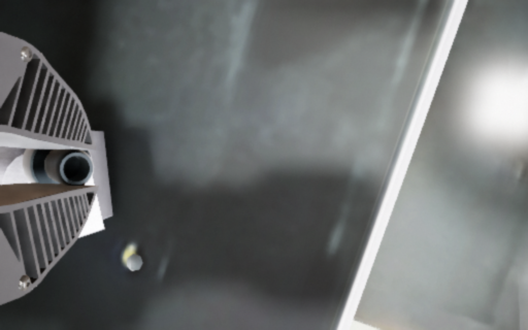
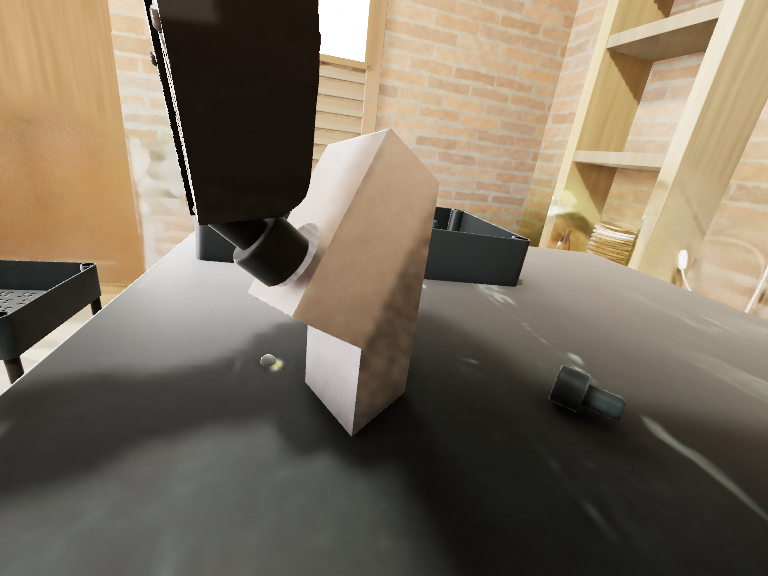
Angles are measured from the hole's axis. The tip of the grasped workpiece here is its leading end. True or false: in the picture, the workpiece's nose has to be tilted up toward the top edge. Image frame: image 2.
True

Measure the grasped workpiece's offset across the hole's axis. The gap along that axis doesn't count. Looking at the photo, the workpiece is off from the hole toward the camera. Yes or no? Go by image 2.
Yes

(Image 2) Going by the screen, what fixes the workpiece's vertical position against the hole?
Bring it higher

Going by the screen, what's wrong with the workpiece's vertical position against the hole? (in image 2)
It's low

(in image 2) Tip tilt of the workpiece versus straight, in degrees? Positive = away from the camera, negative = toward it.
-3°
